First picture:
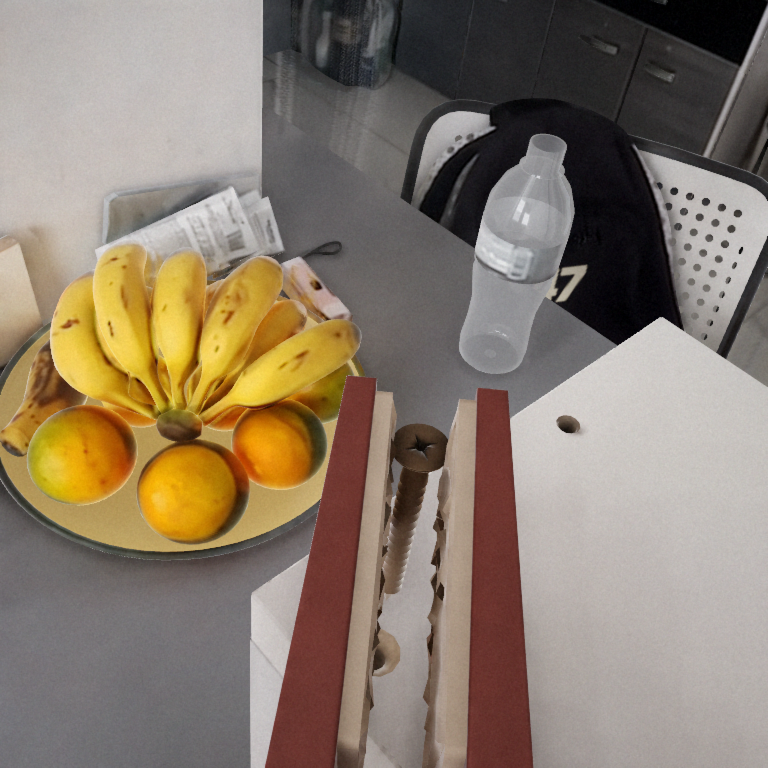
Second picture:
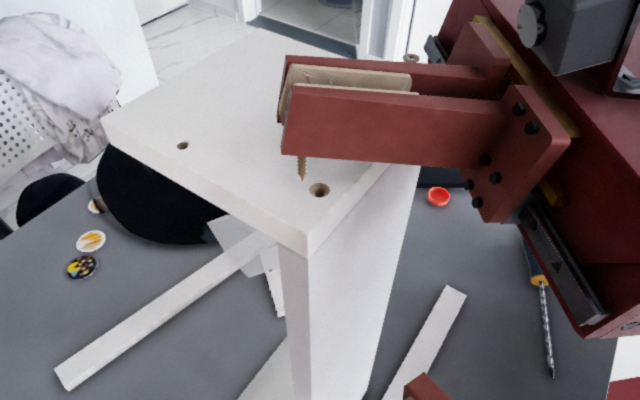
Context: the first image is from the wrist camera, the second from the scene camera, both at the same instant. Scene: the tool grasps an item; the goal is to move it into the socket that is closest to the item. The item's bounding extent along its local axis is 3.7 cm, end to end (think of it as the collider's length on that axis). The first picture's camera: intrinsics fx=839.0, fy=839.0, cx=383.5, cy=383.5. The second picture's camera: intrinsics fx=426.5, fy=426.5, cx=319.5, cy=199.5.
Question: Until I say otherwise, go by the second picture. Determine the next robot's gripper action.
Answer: Move the item 6.2 mm to the right. Then slide it straight in.
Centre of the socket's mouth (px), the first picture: (375, 651)
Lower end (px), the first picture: (386, 600)
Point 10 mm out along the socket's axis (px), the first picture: (382, 619)
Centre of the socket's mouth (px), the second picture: (319, 190)
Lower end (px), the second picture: (302, 181)
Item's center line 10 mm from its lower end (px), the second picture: (301, 161)
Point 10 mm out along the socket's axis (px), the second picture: (319, 170)
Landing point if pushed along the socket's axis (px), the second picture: (302, 190)
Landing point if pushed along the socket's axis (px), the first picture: (383, 615)
